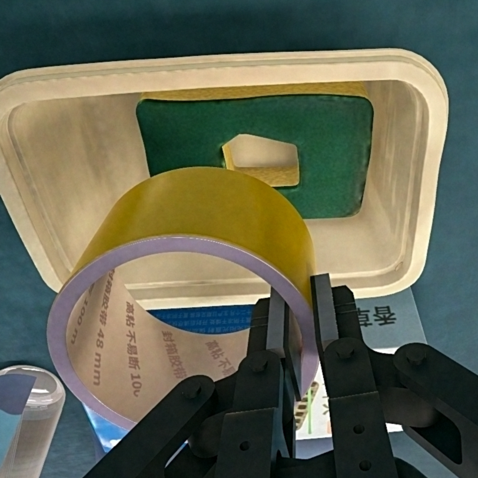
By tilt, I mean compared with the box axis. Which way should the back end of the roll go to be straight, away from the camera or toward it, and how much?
Away from the camera, 9 degrees.
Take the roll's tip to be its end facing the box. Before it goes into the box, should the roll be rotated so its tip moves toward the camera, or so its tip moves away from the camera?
It should be rotated so its tip moves toward the camera.
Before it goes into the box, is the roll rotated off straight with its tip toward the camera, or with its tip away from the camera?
It's rotated with its tip away from the camera.
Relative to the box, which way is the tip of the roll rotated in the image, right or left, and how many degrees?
Right, 4 degrees
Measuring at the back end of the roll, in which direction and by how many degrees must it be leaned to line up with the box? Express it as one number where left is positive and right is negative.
-4°
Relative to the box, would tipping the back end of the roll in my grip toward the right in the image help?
Yes
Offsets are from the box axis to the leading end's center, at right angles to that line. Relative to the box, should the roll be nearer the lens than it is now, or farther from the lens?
Nearer
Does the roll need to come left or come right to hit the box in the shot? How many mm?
Right, 4.2 mm
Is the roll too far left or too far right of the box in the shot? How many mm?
Left, 4.2 mm
